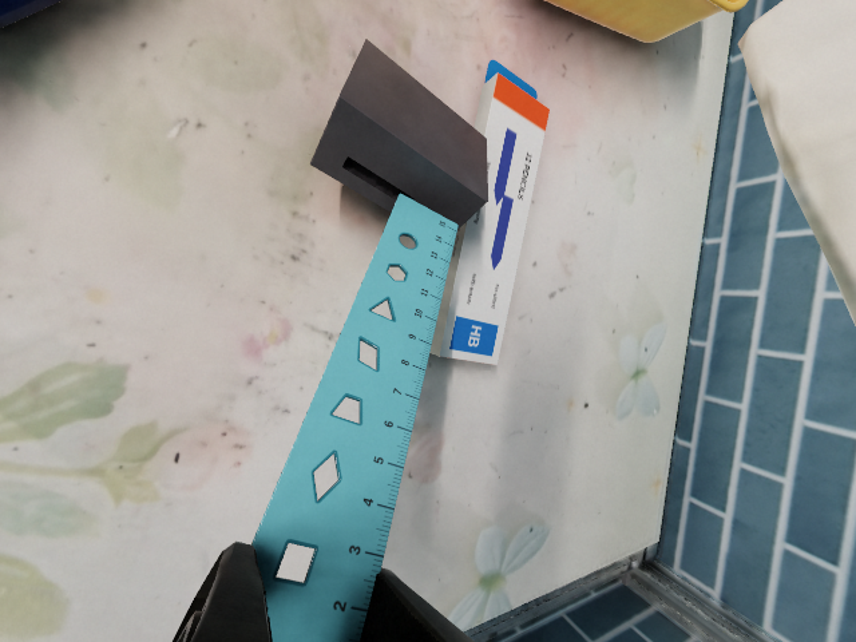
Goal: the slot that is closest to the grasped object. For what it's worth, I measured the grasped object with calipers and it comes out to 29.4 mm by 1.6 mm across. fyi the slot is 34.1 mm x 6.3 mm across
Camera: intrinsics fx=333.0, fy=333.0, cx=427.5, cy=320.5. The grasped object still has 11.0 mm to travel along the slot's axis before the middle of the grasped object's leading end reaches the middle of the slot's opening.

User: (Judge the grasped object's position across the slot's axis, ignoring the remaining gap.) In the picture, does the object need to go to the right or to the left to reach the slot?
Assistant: It needs to go to the left.

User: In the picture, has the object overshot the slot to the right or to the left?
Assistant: It has overshot to the right.

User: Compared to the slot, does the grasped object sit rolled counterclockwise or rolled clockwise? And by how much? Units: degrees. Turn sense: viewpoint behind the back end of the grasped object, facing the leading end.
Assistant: Counterclockwise, 9.6 degrees

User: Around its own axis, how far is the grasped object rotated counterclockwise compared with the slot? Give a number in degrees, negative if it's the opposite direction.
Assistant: 9.6

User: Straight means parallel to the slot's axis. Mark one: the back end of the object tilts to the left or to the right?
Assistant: left

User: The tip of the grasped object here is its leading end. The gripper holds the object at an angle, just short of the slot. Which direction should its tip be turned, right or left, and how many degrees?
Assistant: Left, 7.1 degrees

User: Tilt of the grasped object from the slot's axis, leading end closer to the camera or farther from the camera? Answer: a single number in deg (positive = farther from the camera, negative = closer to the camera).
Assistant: 1.6

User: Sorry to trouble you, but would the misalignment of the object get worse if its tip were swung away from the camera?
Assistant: Yes

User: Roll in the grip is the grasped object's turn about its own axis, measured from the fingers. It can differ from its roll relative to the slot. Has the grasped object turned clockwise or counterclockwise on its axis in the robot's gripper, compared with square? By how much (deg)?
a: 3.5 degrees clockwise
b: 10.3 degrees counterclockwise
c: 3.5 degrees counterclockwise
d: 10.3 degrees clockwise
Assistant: b

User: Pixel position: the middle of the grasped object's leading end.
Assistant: (429, 210)

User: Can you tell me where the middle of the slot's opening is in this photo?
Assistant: (379, 183)

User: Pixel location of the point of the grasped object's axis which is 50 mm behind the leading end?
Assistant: (402, 295)

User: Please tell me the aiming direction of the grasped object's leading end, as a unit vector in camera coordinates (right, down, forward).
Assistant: [0.19, -0.80, 0.57]

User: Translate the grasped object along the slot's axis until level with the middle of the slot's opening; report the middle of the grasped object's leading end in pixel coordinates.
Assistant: (431, 194)
